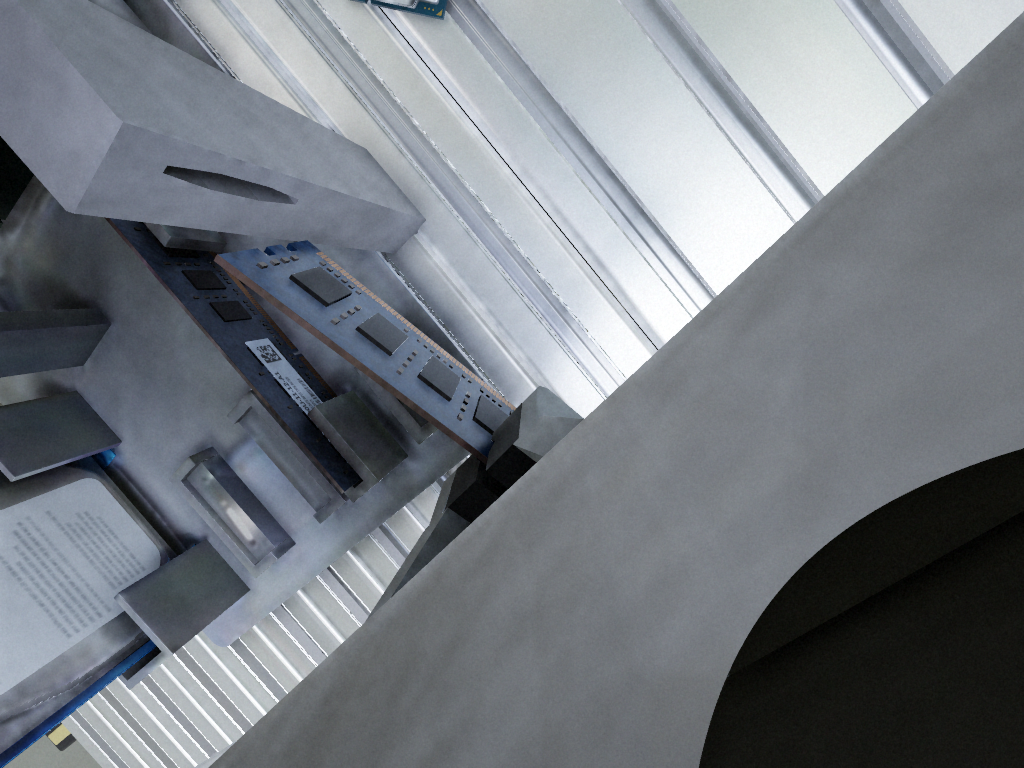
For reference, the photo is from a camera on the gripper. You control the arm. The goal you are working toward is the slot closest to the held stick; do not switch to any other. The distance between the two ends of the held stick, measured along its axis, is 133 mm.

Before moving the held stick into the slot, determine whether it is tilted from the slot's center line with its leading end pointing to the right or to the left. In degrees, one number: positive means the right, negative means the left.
-12
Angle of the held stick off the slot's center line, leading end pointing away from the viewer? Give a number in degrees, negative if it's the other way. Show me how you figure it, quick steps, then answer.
If it were straight, the held stick would be seen about 61° from end-on
It's seen about 70° from end-on
Its back end leans 70 - 61 = 9° away from the viewer, so its leading end points toward the viewer
Answer: -9
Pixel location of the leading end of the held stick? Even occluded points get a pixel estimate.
x=268, y=248
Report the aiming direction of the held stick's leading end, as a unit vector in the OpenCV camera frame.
[-0.76, -0.62, -0.21]
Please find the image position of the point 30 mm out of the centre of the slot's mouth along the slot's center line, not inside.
x=343, y=305
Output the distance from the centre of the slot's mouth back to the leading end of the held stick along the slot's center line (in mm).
12.1 mm
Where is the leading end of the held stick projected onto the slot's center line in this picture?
x=283, y=235
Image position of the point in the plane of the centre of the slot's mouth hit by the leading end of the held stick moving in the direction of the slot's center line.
x=227, y=201
